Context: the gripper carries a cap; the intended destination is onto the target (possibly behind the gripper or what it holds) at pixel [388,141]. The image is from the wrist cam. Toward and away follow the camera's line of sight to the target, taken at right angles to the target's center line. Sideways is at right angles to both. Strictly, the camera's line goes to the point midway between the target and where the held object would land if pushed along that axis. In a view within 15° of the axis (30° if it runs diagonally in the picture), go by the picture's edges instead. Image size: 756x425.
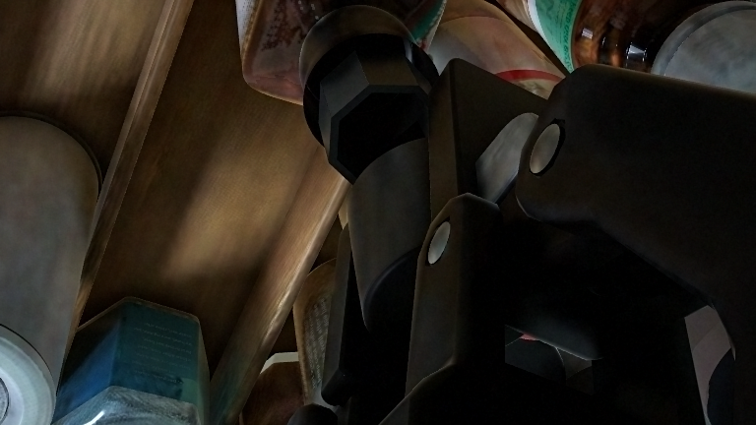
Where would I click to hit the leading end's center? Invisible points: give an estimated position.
x=432, y=202
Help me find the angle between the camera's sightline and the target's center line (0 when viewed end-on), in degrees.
28.5
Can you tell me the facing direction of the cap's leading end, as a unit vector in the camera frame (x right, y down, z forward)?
[-0.16, -0.69, 0.71]
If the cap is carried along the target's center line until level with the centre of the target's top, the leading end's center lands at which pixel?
x=406, y=144
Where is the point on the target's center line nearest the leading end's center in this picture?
x=411, y=199
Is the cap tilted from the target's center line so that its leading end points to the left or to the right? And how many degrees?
4.5° right
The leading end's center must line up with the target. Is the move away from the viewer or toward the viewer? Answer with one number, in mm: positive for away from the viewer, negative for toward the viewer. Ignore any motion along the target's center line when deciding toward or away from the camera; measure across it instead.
-2
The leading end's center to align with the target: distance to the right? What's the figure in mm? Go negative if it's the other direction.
-3
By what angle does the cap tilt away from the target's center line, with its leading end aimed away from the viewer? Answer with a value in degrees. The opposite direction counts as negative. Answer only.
-11.8
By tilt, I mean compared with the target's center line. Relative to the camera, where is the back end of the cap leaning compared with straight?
Away from the camera
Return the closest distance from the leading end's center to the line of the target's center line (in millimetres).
3
